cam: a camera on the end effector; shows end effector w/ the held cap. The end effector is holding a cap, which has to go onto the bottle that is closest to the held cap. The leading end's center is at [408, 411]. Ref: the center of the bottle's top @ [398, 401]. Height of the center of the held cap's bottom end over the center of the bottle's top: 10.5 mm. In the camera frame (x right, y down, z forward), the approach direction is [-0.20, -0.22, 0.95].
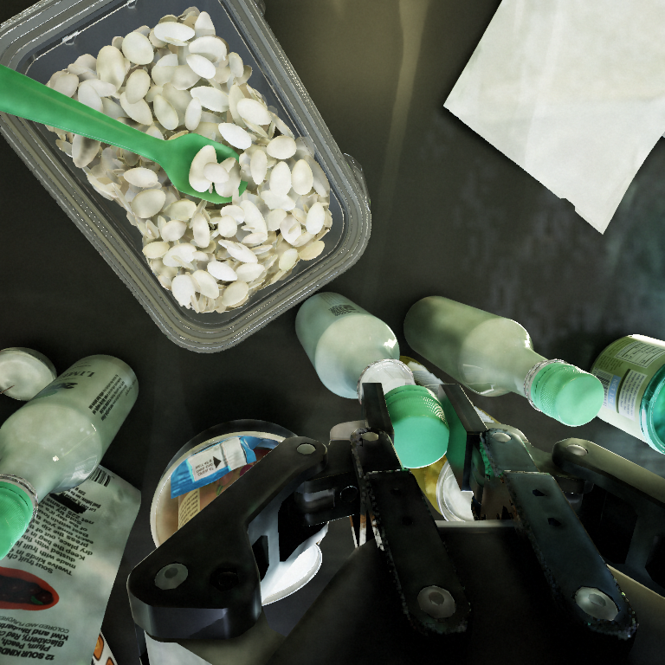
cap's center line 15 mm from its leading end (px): [414, 437]
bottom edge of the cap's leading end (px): [405, 436]
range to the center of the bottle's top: 18.8 cm
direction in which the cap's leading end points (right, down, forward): [0.00, -0.46, 0.89]
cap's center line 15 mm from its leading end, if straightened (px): [423, 427]
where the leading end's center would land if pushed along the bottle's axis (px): [398, 401]
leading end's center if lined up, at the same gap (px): [408, 411]

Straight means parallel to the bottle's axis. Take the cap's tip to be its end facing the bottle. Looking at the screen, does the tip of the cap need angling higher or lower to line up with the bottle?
Lower

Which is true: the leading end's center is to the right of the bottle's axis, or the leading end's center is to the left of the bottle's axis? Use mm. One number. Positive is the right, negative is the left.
0.0

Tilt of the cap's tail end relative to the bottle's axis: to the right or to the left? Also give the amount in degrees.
left, 11°

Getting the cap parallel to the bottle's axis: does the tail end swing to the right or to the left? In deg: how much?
right, 11°

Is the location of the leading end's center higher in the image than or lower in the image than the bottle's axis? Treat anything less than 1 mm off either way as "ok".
ok
